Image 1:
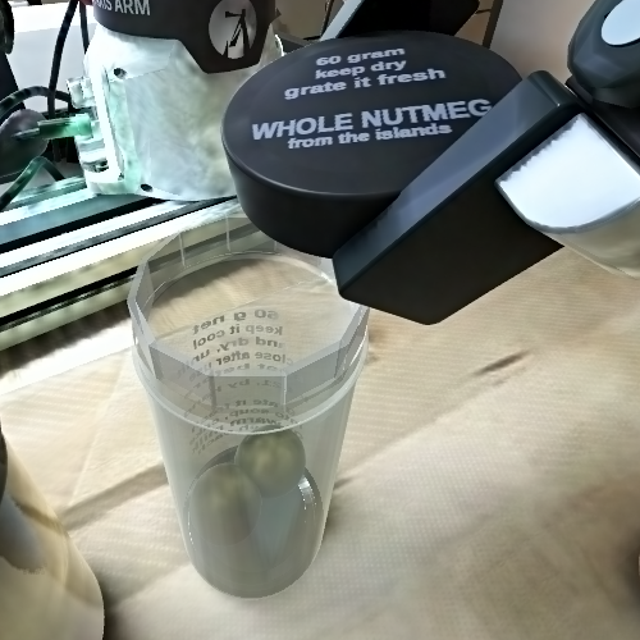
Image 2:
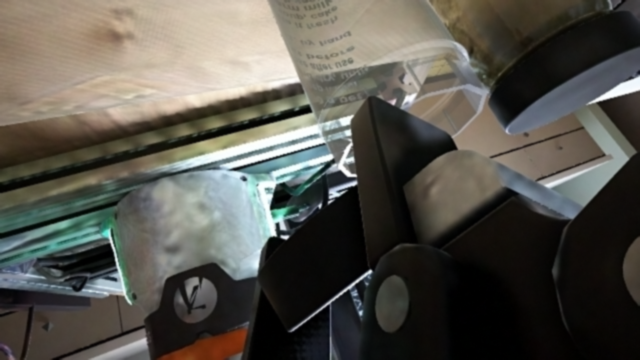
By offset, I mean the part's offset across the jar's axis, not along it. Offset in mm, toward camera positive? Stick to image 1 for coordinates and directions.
-18.6 mm
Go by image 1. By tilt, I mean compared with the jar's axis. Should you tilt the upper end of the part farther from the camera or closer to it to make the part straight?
farther
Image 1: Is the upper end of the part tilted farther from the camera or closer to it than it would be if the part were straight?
closer
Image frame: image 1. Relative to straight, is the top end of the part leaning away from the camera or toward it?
It leans 12 degrees toward the camera.
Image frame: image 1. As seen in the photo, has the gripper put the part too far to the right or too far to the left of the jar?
It has put it too far to the right.
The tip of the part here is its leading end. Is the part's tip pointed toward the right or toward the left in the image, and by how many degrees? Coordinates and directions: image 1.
Toward the right, 9°
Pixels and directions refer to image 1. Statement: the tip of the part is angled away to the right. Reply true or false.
true
